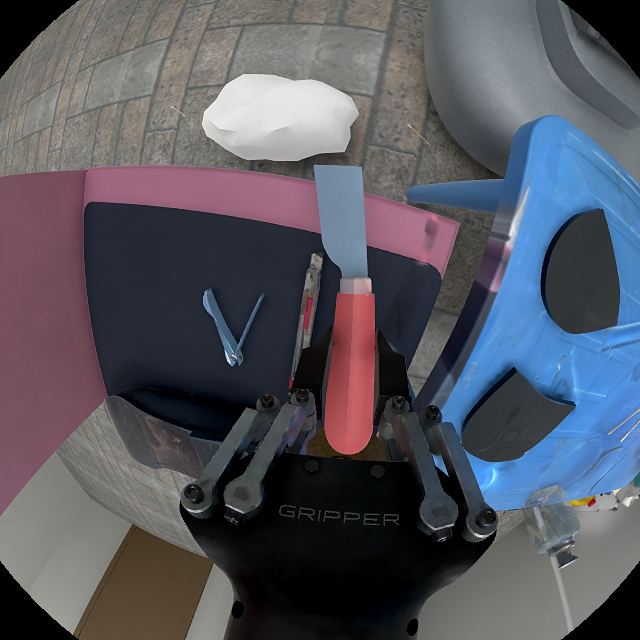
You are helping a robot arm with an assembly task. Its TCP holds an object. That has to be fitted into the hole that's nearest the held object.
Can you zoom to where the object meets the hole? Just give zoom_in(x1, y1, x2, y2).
zoom_in(250, 260, 500, 510)
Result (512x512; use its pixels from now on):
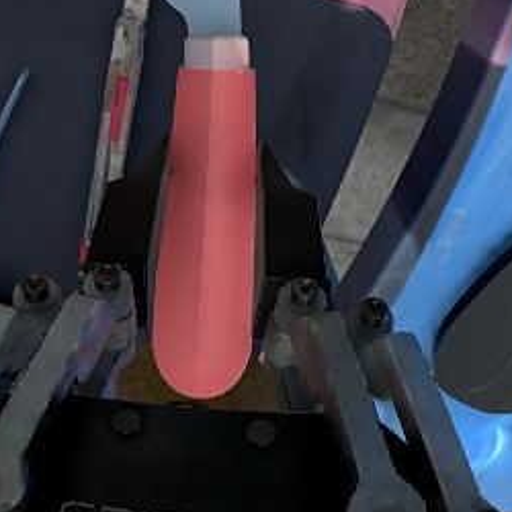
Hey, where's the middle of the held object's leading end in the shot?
[198, 387]
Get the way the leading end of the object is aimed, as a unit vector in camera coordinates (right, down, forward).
[0.01, 0.98, 0.20]
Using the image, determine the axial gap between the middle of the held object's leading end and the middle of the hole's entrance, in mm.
15.2 mm
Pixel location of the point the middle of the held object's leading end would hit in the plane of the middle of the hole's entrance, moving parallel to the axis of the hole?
[190, 414]
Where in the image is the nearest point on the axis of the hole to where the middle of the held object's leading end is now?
[206, 383]
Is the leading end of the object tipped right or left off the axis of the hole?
Right
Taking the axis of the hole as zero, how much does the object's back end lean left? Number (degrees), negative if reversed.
+10
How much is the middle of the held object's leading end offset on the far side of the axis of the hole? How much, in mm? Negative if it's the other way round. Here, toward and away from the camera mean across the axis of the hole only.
-2.7
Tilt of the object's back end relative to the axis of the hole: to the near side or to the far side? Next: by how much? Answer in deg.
Far side, 10 degrees
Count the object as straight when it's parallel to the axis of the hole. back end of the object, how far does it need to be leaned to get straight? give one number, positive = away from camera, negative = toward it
-10°
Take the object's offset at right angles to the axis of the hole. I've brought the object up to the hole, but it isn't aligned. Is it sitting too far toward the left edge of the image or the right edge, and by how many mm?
The left edge, 2.0 mm
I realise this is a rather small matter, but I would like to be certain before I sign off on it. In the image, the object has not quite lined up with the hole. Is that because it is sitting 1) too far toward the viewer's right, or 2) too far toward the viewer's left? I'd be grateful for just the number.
2
